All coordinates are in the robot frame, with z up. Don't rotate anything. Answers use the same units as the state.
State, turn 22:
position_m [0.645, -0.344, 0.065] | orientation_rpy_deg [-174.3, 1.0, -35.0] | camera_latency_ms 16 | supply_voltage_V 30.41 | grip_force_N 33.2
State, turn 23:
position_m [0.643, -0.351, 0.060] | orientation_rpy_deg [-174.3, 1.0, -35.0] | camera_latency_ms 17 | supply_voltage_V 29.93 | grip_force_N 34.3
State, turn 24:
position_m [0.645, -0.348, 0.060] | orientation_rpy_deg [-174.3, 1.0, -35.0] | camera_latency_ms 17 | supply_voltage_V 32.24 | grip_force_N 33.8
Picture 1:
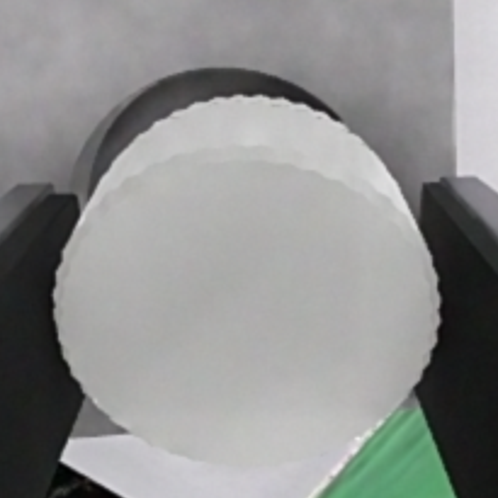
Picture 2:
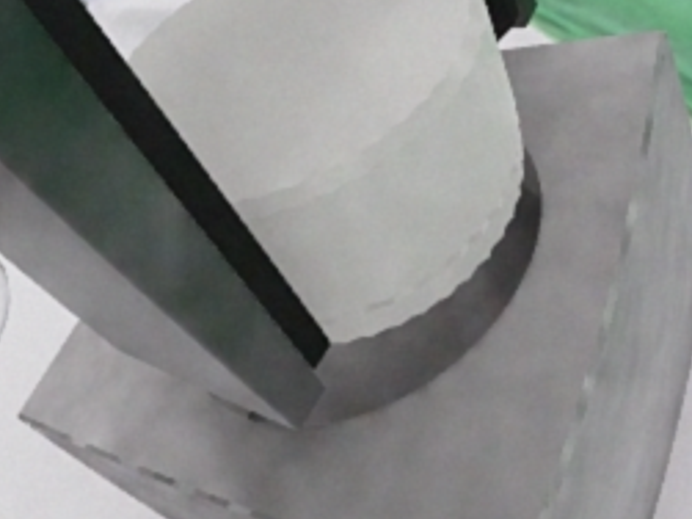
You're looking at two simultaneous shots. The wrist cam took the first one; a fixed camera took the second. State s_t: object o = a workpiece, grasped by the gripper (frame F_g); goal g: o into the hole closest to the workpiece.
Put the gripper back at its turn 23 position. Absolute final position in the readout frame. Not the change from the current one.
[0.643, -0.351, 0.060]

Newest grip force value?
33.8 N
